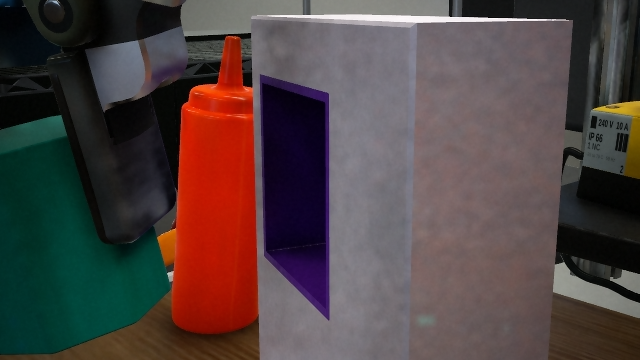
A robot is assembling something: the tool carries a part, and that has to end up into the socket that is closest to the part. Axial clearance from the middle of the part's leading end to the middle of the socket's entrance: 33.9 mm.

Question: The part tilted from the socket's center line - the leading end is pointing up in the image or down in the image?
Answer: up

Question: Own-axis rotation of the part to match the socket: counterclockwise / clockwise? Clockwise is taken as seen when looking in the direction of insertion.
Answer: clockwise

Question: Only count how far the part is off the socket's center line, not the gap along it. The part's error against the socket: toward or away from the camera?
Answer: Away

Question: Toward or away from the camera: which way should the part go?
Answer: Toward the camera

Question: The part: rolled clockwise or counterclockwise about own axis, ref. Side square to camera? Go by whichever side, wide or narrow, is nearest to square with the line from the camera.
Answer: clockwise

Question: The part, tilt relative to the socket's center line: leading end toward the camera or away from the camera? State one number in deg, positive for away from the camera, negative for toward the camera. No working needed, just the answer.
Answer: +2.3

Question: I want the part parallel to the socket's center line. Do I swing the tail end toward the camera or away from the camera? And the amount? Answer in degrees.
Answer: away, 2.3°
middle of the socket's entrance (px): (291, 187)
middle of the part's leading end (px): (140, 197)
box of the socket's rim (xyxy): [262, 82, 326, 309]
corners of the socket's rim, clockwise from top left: (262, 82), (325, 102), (326, 309), (266, 251)
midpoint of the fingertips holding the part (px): (65, 233)
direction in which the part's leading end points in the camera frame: [0.87, -0.30, 0.40]
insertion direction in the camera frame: [0.93, -0.09, 0.37]
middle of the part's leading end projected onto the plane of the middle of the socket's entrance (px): (284, 183)
